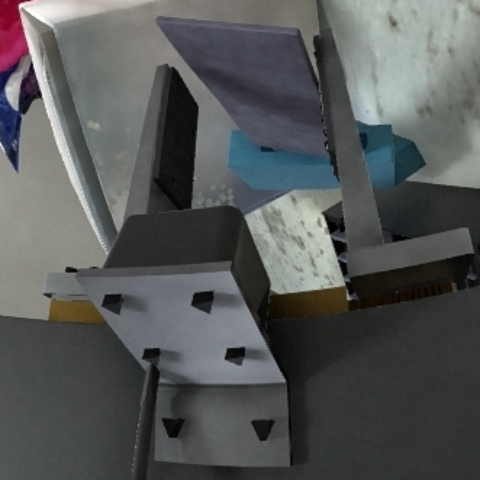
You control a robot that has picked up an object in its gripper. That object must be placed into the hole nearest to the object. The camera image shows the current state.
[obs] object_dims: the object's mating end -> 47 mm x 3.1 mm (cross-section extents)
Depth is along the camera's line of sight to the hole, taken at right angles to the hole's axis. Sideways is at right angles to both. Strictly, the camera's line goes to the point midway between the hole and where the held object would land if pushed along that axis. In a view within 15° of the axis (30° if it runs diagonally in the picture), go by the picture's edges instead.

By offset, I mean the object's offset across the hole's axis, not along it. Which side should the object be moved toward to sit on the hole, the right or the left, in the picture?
right

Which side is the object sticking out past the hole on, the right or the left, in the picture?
left

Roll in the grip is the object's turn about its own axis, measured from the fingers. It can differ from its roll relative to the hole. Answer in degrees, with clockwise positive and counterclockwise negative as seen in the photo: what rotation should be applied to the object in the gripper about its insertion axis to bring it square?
-20.8°

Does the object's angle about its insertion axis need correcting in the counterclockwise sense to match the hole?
Yes.

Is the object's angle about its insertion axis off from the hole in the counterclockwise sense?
No.
